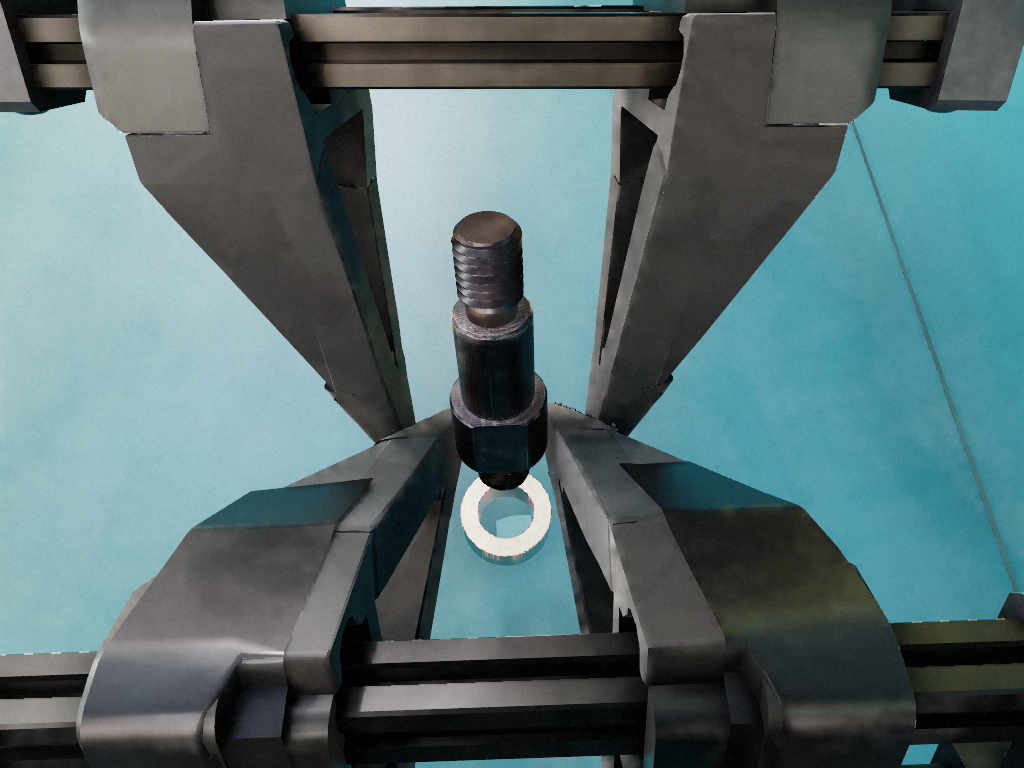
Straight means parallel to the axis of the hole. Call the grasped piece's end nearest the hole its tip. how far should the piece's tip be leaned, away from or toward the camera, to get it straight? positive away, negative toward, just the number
+16°
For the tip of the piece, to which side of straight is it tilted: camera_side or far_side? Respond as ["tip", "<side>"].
["tip", "camera_side"]
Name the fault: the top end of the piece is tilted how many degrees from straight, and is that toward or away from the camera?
16 degrees away from the camera
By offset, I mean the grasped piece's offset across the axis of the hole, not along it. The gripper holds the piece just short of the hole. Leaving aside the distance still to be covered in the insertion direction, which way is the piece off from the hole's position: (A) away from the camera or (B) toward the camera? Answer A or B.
B
